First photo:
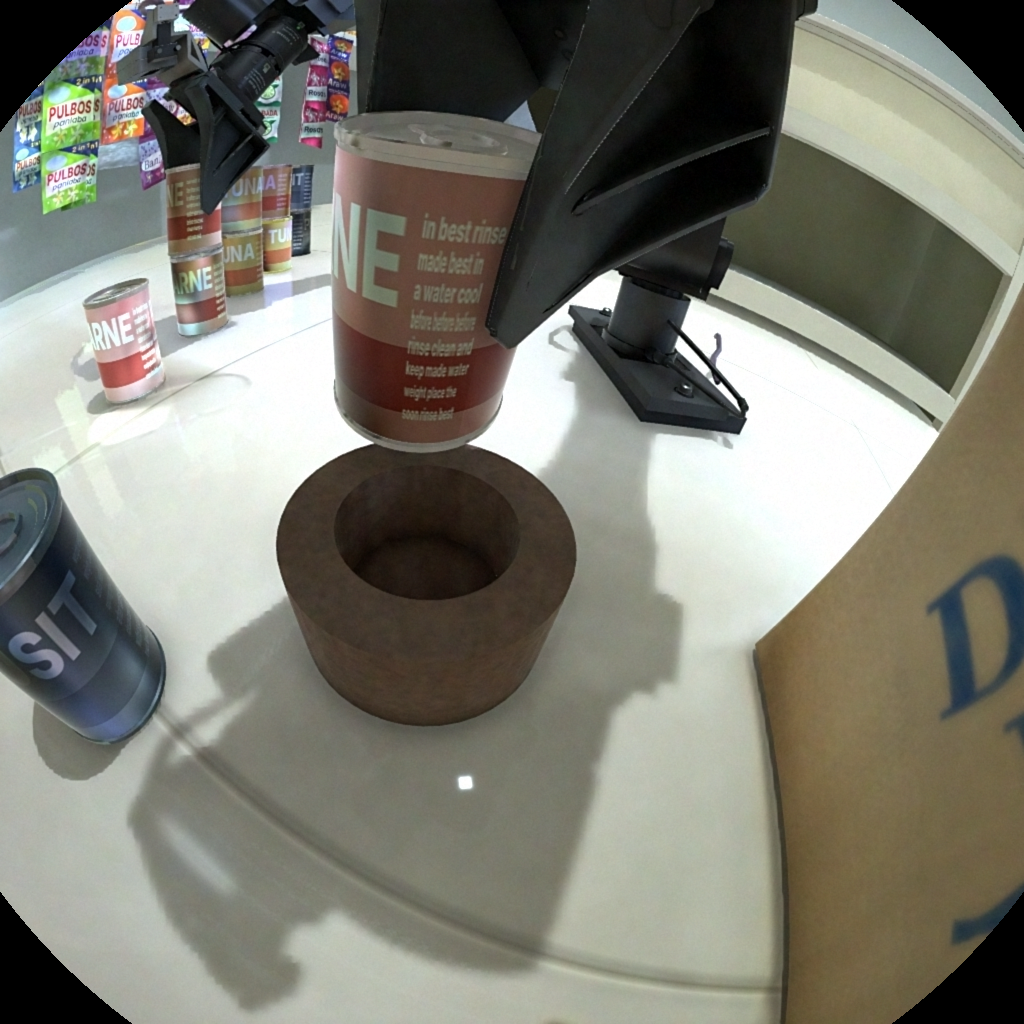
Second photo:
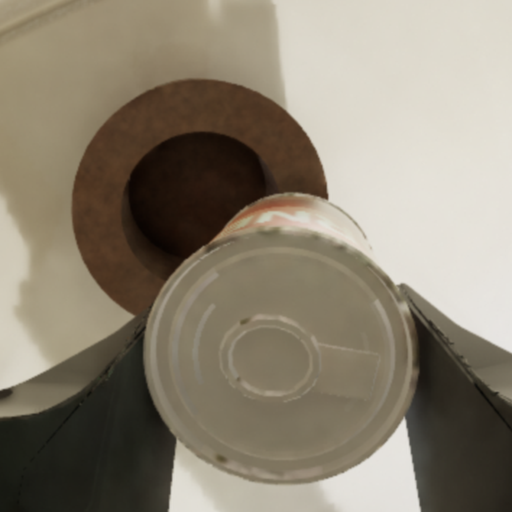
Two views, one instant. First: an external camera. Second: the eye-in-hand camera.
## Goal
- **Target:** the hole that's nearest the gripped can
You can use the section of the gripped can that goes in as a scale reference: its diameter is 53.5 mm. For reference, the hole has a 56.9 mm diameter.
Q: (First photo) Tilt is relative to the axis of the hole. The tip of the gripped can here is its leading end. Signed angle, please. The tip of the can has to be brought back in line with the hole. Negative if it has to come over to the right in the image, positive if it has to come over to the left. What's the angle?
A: -2.0°
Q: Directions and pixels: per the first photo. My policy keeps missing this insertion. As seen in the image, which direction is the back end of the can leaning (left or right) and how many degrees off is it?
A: Right, 2.0 degrees
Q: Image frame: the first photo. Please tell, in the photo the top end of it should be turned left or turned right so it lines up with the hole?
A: left
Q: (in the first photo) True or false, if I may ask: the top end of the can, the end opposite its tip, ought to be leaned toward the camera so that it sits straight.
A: False
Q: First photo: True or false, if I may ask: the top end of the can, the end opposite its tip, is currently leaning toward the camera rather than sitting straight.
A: True
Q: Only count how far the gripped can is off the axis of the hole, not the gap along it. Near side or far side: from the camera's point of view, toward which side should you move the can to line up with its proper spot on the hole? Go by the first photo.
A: Near side
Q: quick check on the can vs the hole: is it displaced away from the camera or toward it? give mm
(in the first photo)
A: away from the camera, 30.8 mm
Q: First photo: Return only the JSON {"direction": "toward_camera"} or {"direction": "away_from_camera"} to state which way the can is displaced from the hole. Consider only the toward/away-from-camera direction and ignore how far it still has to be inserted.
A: {"direction": "away_from_camera"}
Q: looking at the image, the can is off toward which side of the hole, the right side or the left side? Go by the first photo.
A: the left side
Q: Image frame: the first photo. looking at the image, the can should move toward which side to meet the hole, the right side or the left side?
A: the right side
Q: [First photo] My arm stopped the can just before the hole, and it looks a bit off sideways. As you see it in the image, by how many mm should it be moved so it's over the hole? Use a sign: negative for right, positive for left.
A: -5.2 mm
